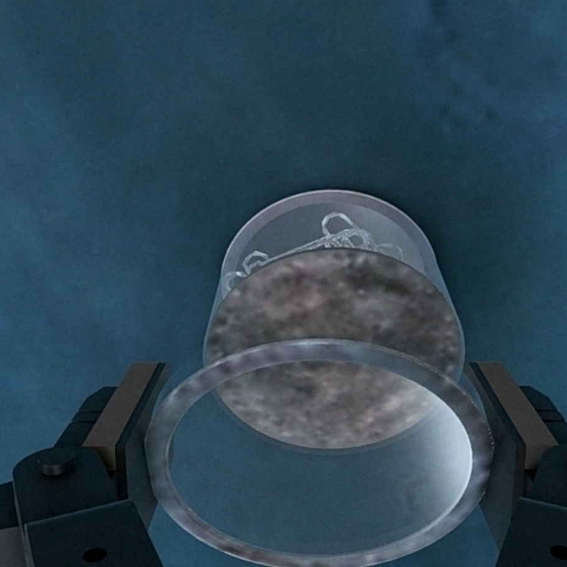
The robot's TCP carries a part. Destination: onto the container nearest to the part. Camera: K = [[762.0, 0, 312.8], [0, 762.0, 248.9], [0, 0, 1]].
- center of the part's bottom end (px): (318, 444)
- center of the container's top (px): (333, 357)
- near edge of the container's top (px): (329, 245)
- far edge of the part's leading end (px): (324, 542)
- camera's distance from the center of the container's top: 17.2 cm
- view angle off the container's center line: 40°
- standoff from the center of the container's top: 34.1 mm
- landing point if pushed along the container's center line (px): (315, 329)
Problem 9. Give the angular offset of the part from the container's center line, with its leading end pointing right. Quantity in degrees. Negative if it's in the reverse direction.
+1
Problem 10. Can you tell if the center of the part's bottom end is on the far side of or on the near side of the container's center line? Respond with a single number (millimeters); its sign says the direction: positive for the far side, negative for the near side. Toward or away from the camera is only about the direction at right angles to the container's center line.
-8.3
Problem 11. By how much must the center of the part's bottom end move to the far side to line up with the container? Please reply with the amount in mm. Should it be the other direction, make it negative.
+8.3
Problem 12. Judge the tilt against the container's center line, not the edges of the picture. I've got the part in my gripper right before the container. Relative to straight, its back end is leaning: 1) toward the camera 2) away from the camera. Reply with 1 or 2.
2
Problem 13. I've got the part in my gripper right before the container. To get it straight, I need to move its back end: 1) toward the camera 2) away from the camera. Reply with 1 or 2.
1
